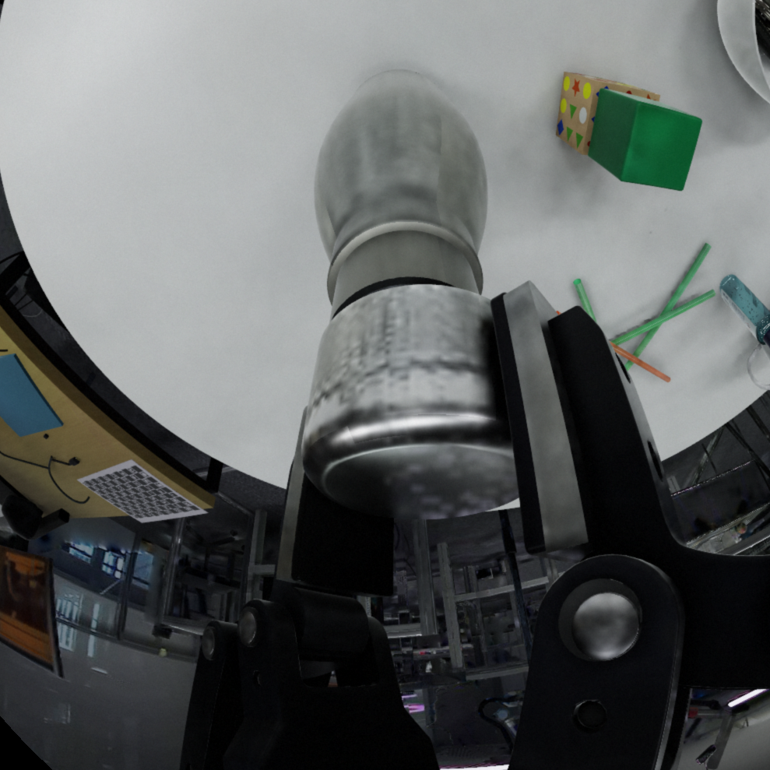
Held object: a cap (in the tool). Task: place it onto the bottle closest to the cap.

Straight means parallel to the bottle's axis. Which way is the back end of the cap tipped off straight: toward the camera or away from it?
The back end is tipped away from the camera.
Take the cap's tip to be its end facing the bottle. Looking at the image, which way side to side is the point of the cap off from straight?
Right
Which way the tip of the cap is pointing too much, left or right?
It points too much to the right.
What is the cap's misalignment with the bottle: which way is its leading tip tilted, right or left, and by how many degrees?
Right, 3 degrees
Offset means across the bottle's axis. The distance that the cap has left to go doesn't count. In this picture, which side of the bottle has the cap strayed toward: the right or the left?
It has strayed toward the right.
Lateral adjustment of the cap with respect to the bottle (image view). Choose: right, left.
Left
